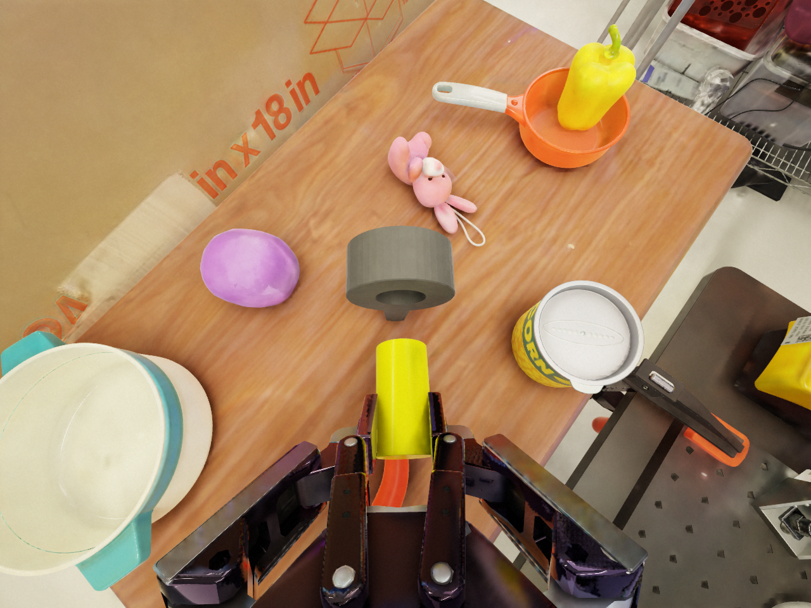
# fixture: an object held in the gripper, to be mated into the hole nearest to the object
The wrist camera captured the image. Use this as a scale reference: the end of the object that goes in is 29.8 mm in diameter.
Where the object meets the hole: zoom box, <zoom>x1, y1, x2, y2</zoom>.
<zoom>300, 260, 560, 520</zoom>
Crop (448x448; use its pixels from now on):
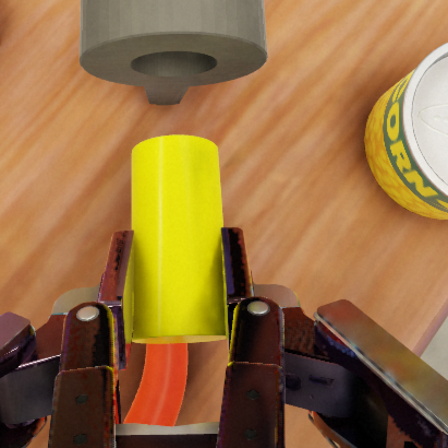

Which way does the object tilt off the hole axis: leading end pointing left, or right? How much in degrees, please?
left, 1 degree

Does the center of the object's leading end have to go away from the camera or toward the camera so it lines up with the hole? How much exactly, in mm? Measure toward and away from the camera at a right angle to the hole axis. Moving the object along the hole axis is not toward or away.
toward, 2 mm

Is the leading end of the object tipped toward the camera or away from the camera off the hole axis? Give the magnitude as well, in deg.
away, 13 degrees

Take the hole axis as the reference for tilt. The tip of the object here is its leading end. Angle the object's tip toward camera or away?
toward

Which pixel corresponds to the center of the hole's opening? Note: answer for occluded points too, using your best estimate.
(173, 64)

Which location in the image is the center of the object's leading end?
(174, 151)

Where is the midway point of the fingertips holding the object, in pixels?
(179, 256)

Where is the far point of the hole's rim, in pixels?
(174, 76)

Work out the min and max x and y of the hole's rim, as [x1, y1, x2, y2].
[129, 51, 217, 76]

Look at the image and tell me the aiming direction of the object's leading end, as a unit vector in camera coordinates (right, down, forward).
[-0.04, -0.88, 0.48]

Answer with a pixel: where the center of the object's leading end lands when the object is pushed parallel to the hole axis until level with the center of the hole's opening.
(172, 66)

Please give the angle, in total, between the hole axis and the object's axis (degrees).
13 degrees
